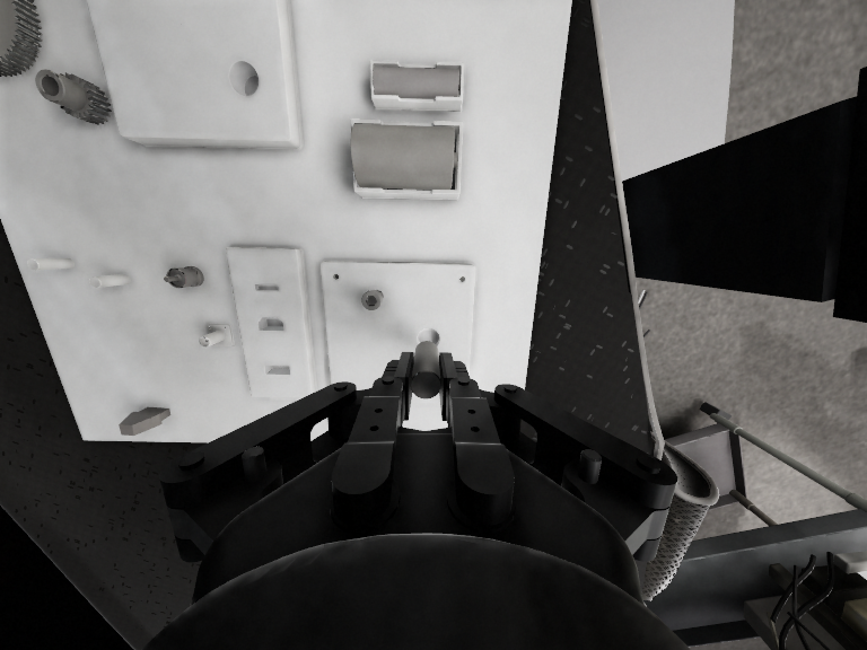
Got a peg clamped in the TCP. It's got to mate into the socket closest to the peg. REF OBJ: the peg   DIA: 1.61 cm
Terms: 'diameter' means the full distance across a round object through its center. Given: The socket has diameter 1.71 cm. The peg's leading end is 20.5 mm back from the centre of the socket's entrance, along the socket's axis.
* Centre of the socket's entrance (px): (428, 339)
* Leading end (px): (426, 351)
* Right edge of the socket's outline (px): (439, 339)
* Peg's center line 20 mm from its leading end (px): (426, 363)
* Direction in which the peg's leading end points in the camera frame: [-0.01, -0.26, 0.97]
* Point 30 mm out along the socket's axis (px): (427, 353)
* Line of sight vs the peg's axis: 21°
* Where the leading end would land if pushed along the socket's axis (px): (427, 342)

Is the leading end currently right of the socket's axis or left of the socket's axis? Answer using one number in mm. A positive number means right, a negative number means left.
-0.5

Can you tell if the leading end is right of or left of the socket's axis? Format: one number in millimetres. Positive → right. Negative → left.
-0.5

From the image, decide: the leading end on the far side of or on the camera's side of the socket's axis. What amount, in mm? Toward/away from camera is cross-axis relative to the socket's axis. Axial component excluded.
Far side, 2.4 mm
